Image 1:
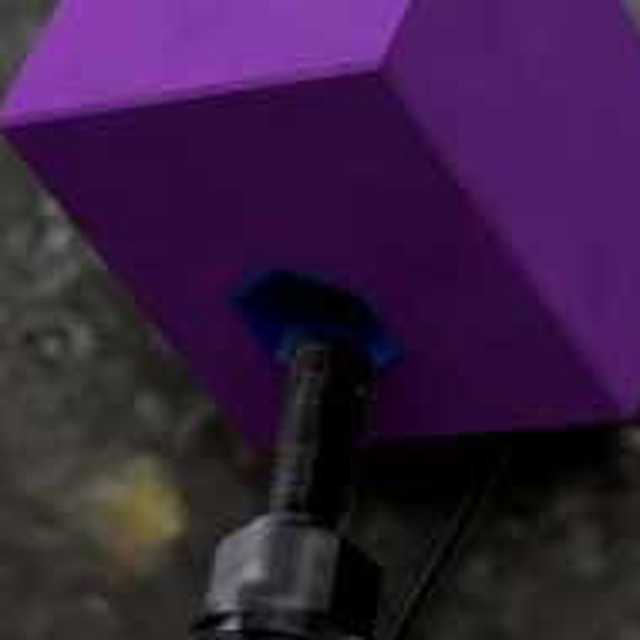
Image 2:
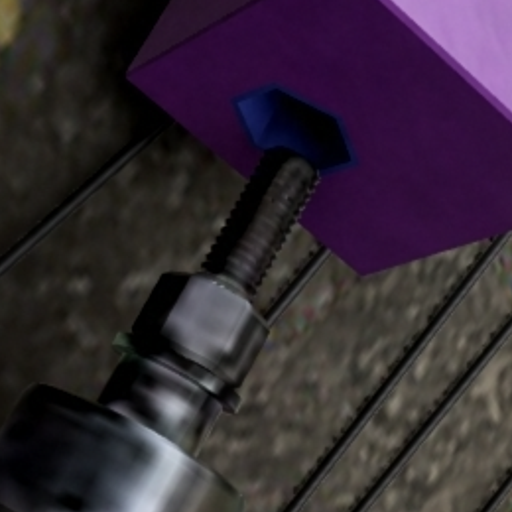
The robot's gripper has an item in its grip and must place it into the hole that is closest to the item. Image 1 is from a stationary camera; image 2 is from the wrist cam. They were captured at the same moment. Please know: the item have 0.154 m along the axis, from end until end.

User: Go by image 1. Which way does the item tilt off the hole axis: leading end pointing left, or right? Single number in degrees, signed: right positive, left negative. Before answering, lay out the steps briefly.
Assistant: Leading end at (334, 352)
20 mm back along its center line: (298, 559)
If it were straight, that would be at (251, 531)
The difference has a component of 55.3 px right
At about 11.86 px/mm, that's 55.3 / 11.86 = 4.7 mm
Its back end leans asin(4.7 / 20) = 14° that way, so its leading end points left
Final answer: -14
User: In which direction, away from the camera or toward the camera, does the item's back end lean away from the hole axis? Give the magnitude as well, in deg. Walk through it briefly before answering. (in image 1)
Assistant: If it were straight, the item would be seen about 56° from end-on
It's seen about 62° from end-on
Its back end leans 62 - 56 = 6° away from the camera, so its leading end points toward the camera
Final answer: 6 degrees away
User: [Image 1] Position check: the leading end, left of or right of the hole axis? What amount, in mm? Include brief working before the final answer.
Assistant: Leading end at (334, 352), hole at (315, 328)
Gap along the axis ≈ 2.1 mm
Pushed straight in, it lands at (343, 334)
Its miss has a component of 27.3 px right
Scale that way ≈ 11.43 px/mm
Offset = 27.3 / 11.43 = 2.4 mm
Final answer: 2.4 mm right
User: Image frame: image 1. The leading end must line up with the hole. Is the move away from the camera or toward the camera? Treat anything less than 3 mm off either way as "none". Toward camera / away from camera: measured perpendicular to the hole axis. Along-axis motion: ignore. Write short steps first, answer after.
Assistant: Image 1: leading end at (334, 352), hole at (315, 328)
Image 2: leading end at (295, 159), hole at (294, 131)
Let g be the gap along the axis, d the offset away from image 1's camera, and s the offset to the right in image 1
s ≈ 2.4 mm
In image 1 it looks 1.3 mm out along the axis: 0.83 g + 0.56 d = 1.3
In image 2 it looks 1.7 mm across the axis (right is positive): -0.93 d + 0.36 s = 1.7
Solving: g = 2.2 mm, d = -0.9 mm
Final answer: none
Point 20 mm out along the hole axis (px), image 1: (232, 505)
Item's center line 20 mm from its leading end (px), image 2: (215, 304)
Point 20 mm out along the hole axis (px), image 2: (221, 263)
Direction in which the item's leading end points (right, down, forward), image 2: [0.48, -0.86, 0.19]
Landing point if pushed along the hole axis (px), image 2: (302, 146)
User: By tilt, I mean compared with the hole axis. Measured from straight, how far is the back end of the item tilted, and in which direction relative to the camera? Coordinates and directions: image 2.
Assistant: 15°, away from the camera
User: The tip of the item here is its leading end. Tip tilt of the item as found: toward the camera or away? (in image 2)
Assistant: As found, the tip is tilted 15° toward the camera.
